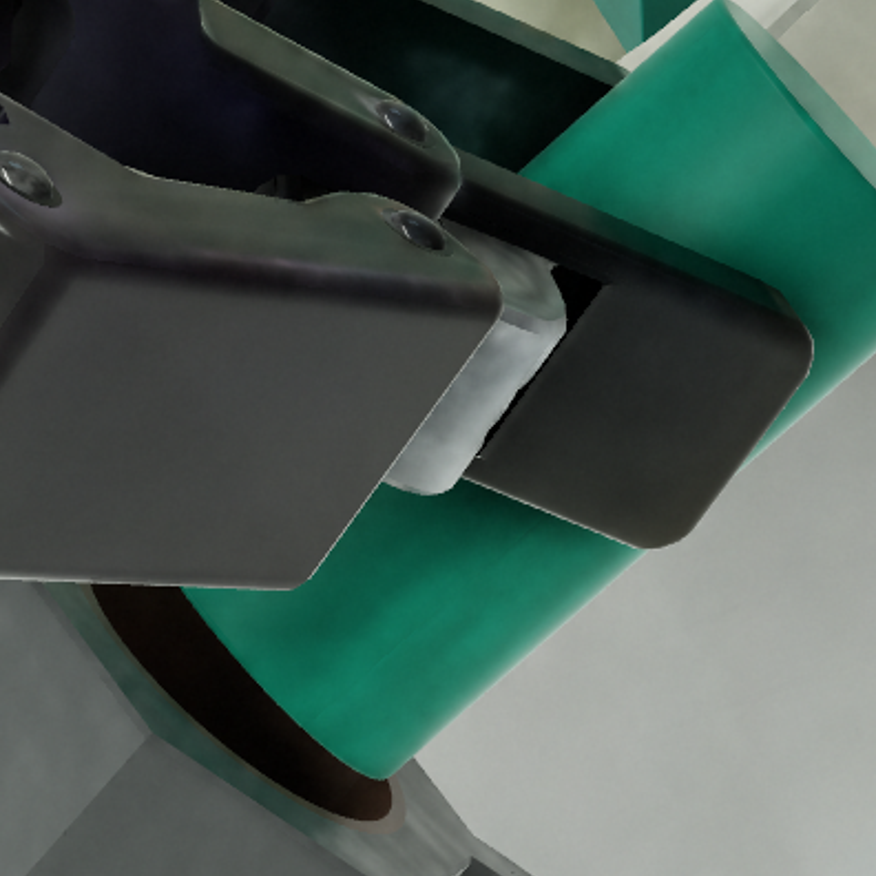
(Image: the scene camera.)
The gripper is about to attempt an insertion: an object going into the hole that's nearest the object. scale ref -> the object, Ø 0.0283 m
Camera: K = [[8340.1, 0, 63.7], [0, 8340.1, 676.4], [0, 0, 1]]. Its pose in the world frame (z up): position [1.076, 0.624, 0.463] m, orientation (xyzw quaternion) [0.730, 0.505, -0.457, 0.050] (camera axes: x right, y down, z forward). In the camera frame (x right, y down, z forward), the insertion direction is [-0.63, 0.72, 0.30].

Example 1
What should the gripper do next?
Swing the object's back end 7.1 degrees left and 6.4 degrees to the near side, pivoting on its leading end. Then push it straight in.

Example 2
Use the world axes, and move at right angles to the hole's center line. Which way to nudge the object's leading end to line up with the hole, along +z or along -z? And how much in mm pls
-z, 0.6 mm

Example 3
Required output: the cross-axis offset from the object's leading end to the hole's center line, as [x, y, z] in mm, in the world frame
[0.3, 0.1, -0.6]

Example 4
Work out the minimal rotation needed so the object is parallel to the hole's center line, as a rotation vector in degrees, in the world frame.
[9, 3, -1]

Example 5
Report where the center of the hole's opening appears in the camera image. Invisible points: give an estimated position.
(240, 683)

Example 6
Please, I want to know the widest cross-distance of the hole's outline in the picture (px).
394 px

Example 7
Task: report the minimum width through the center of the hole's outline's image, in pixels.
113 px

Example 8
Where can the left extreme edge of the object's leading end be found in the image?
(141, 506)

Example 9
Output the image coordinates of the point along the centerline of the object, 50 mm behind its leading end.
(750, 215)

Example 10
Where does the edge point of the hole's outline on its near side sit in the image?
(202, 726)

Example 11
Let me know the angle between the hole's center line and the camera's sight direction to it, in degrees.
73.3 degrees

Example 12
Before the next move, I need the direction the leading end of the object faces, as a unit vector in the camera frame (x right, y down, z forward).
[-0.74, 0.65, 0.19]

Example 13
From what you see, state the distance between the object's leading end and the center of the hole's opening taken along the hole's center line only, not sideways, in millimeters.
3.6 mm

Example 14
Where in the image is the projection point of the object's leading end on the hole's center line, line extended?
(270, 649)

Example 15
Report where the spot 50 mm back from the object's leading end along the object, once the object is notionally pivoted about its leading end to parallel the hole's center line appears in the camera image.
(685, 166)

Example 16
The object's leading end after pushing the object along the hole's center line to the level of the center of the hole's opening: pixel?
(233, 677)
